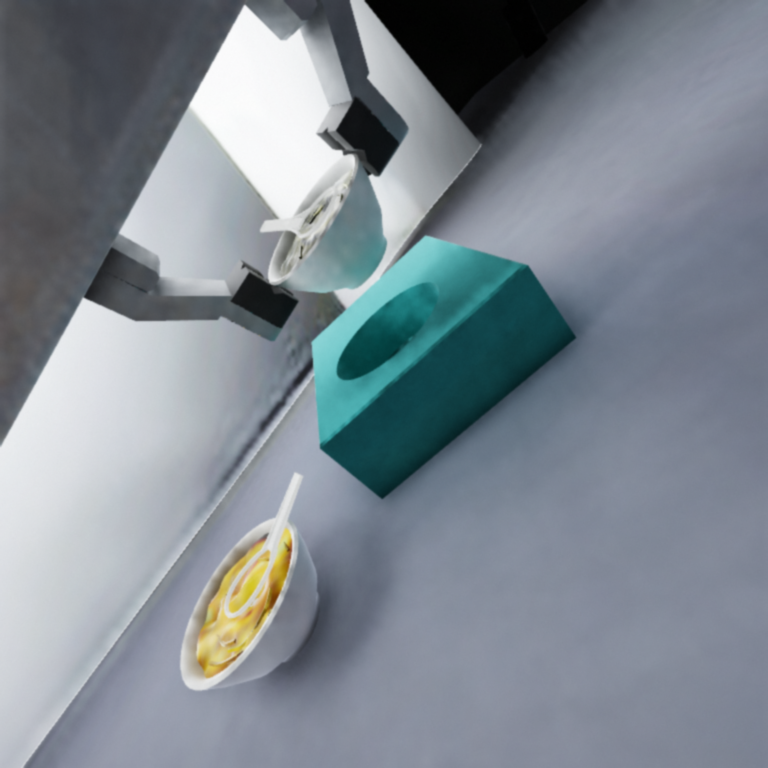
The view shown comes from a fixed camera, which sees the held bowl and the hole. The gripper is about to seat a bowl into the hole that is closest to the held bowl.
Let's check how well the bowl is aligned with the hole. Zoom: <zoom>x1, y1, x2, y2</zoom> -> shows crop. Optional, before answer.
<zoom>200, 70, 530, 400</zoom>
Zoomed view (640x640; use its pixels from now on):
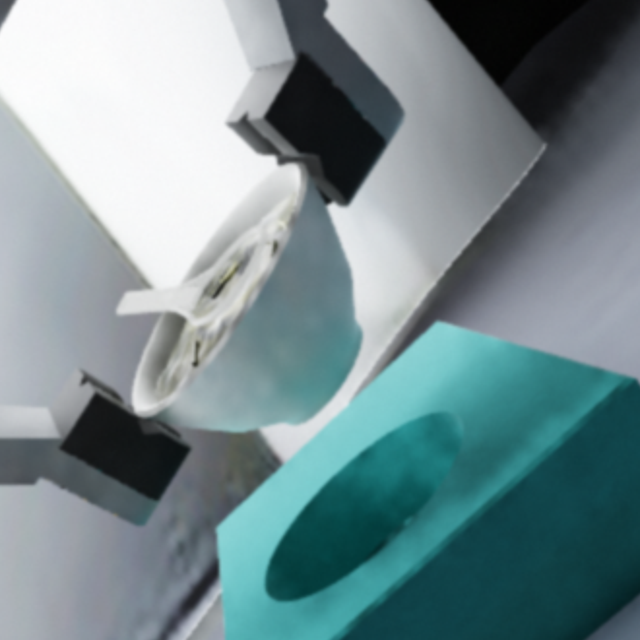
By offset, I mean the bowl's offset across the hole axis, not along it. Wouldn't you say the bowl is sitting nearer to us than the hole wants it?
No
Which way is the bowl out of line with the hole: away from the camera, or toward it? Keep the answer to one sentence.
It is out of line away from the camera.
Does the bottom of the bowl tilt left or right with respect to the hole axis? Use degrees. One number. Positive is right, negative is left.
11
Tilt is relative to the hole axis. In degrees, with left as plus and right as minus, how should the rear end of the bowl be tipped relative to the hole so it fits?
-11°
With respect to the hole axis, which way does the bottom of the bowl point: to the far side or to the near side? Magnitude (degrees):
Far side, 10°
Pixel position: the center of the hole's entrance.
[358, 503]
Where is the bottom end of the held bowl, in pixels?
[321, 373]
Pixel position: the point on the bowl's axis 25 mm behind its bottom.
[191, 274]
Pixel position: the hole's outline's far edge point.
[336, 473]
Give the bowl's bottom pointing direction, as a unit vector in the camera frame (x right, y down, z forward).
[0.73, 0.42, 0.53]
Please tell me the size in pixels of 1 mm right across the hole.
6.1
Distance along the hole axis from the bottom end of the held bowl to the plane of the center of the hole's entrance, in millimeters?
18 mm
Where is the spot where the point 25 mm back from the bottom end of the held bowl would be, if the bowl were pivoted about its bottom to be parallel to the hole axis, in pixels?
[210, 246]
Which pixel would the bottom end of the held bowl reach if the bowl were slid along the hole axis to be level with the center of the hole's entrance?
[391, 454]
